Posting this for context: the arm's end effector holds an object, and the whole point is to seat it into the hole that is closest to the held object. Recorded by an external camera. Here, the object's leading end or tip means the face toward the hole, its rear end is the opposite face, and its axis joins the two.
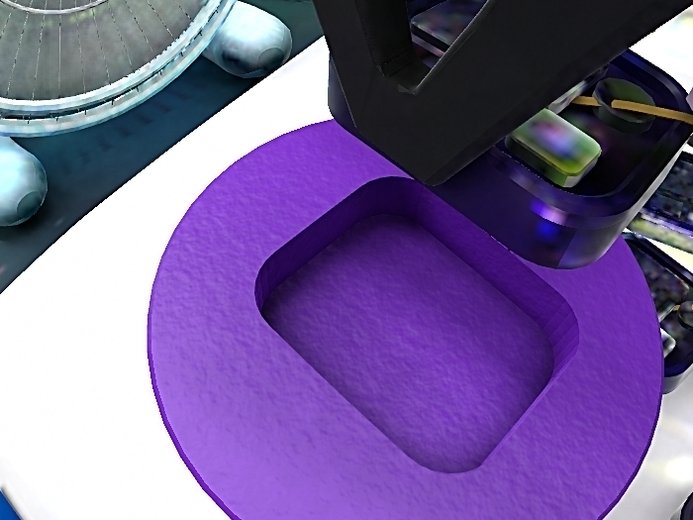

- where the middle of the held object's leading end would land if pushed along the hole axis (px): (463, 227)
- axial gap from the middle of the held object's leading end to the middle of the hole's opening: 28 mm
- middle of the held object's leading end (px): (504, 126)
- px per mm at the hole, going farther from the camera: 5.0
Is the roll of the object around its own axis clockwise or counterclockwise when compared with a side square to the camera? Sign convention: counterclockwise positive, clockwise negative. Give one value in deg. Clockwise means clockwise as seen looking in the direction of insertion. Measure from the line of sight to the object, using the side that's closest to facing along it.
-23.6
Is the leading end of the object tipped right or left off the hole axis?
right
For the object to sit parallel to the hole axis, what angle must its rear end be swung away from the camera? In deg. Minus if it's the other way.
-2.0
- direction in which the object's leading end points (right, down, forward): [-0.14, 0.53, 0.84]
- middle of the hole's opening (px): (422, 308)
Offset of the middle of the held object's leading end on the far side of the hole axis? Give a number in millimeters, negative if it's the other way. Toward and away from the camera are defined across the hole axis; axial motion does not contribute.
20
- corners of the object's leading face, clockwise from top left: (301, 104), (460, 16), (682, 156), (567, 300)
